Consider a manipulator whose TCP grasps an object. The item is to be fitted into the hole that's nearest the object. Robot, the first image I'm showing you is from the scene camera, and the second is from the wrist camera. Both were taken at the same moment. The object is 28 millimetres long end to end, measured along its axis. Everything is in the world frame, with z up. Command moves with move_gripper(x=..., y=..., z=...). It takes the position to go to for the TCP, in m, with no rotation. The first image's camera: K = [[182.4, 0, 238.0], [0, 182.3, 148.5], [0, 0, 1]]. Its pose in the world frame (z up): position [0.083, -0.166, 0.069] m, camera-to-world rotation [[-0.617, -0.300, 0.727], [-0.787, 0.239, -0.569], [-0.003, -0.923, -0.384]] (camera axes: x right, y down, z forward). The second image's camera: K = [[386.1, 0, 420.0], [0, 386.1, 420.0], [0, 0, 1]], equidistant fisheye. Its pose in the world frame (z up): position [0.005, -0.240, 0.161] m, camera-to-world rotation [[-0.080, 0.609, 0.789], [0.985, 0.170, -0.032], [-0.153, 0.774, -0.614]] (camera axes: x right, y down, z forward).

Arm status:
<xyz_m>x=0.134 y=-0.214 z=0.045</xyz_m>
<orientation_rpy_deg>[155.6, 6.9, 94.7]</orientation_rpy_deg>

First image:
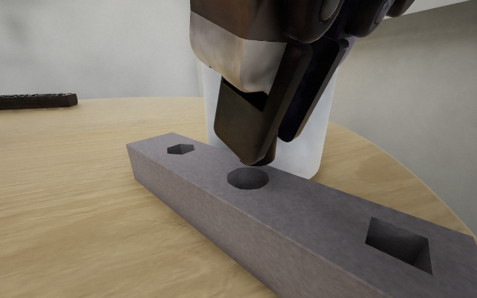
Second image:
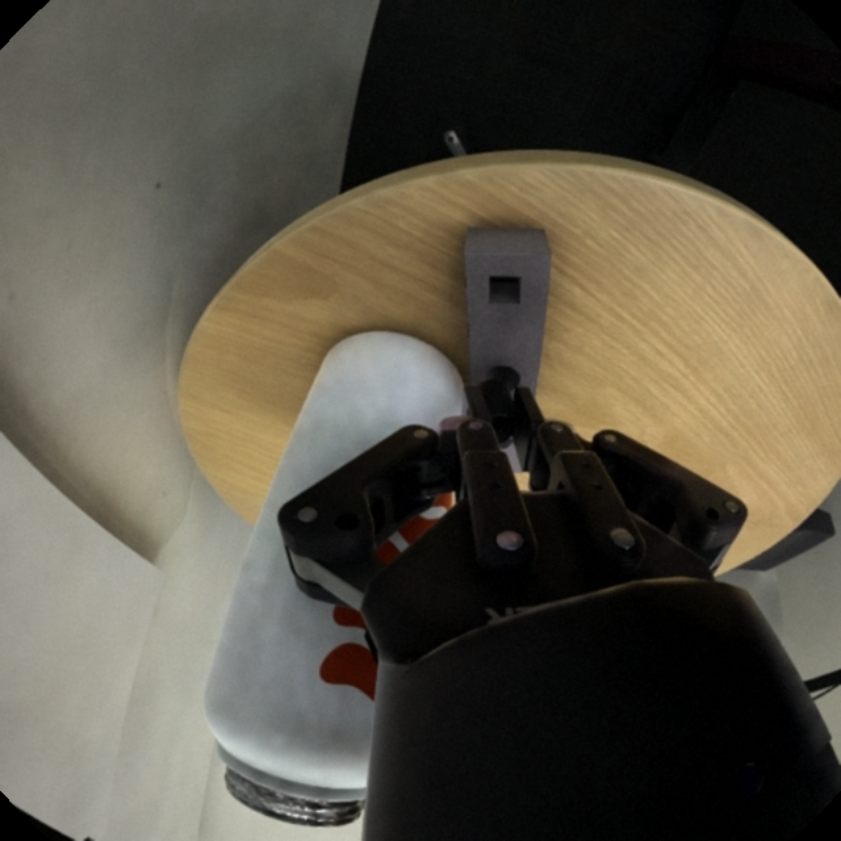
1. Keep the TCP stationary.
move_gripper(x=0.134, y=-0.214, z=0.045)
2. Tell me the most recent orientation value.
[155.6, 6.9, 94.7]
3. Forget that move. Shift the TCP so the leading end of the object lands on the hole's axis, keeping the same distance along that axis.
move_gripper(x=0.135, y=-0.210, z=0.045)
